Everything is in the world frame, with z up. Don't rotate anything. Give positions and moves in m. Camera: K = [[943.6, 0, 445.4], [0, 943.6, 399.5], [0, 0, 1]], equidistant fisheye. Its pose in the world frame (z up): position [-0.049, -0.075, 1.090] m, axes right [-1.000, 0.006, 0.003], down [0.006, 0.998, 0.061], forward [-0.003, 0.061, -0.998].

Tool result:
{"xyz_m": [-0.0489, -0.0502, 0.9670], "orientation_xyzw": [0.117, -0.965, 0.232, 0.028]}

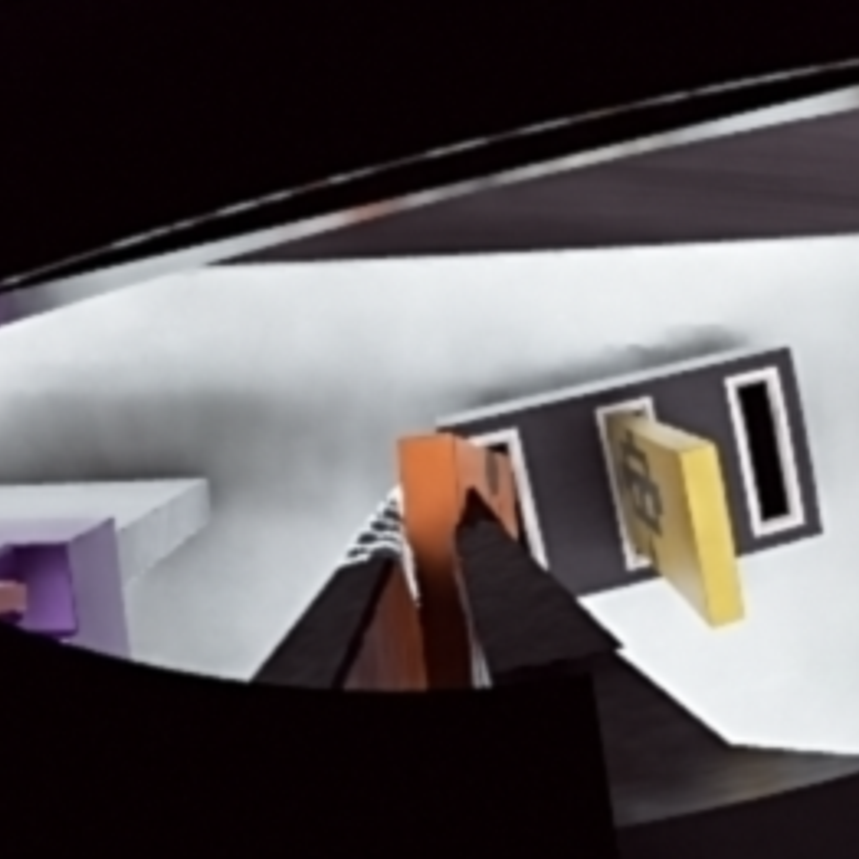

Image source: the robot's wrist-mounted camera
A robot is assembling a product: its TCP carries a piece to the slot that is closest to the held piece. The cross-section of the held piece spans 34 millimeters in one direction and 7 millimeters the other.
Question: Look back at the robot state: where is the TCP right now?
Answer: [-0.0489, -0.0502, 0.9670]
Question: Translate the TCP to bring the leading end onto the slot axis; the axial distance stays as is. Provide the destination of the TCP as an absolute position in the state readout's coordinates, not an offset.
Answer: [-0.0520, -0.0493, 0.9670]
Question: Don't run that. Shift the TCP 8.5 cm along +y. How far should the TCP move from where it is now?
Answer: [0.0000, 0.0850, 0.0000]
